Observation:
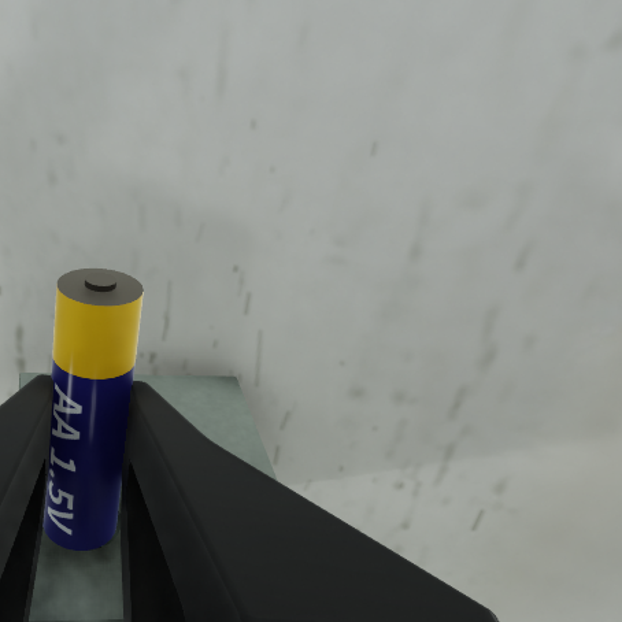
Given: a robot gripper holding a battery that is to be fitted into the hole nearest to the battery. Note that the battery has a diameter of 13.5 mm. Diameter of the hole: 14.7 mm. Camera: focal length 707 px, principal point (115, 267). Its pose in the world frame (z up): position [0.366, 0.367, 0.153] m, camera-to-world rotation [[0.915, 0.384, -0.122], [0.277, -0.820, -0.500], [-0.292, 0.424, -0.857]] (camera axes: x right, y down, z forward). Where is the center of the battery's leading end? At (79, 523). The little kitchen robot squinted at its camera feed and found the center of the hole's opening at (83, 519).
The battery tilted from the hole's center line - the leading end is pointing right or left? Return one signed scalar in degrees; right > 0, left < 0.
0

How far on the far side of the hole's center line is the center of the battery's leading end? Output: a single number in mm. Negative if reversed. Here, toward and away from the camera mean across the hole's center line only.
-4.8

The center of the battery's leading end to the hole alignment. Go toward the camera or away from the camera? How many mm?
Away, 4.8 mm

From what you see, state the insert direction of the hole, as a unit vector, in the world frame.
[0.20, -0.98, 0.00]

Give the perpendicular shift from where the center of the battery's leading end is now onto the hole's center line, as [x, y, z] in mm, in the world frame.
[-0.7, -0.1, -4.8]

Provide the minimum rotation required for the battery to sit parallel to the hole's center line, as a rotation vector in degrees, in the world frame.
[4, 1, -1]

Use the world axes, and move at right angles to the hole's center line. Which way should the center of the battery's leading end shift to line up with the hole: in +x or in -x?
-x

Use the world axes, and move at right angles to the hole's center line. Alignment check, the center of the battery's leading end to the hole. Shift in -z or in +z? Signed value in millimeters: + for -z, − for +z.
4.8

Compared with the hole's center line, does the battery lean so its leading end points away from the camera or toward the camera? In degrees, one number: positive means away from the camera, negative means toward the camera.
-4

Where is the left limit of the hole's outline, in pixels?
(44, 515)

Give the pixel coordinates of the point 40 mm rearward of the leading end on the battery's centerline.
(96, 333)

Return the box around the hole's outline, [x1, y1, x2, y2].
[44, 490, 121, 550]

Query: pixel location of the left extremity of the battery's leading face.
(42, 520)

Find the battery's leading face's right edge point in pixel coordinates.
(116, 526)

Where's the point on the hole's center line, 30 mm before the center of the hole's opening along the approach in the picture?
(95, 394)

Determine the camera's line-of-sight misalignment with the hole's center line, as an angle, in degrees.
42 degrees

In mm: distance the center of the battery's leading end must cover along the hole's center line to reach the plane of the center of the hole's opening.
4.1 mm

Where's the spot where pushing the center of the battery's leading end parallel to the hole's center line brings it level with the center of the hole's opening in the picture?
(78, 539)
